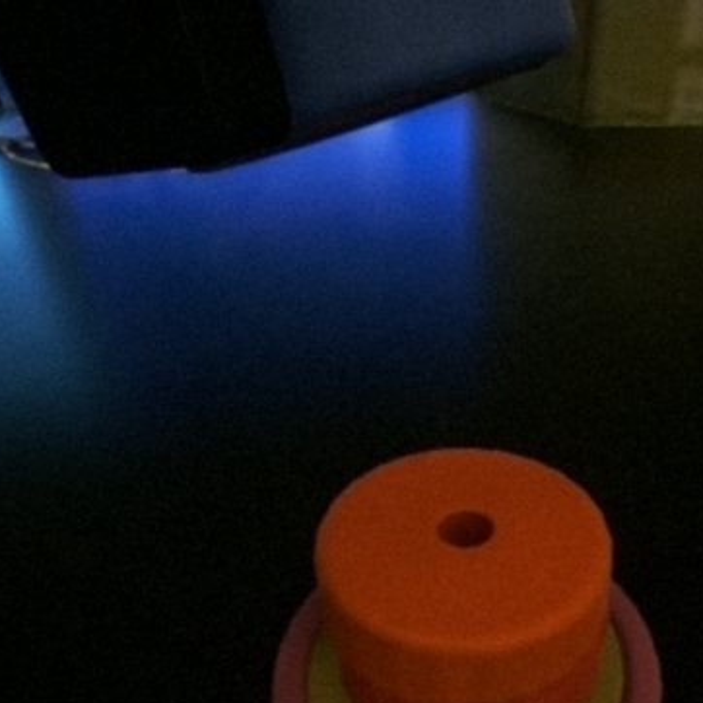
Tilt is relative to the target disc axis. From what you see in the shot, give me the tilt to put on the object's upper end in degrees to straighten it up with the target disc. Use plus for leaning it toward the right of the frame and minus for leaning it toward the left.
18°
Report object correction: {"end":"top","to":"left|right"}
{"end":"top","to":"right"}
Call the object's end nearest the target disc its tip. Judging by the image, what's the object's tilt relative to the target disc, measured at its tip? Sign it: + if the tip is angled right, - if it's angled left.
18°
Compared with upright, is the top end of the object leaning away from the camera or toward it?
away
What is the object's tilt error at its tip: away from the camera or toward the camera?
The tip is off by 8° toward the camera.
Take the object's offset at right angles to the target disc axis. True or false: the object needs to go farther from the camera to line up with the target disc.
False
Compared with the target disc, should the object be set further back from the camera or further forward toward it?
Further forward
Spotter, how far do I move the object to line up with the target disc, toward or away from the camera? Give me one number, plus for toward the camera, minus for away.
+4 mm
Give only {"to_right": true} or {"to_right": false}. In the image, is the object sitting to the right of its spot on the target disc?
{"to_right": false}
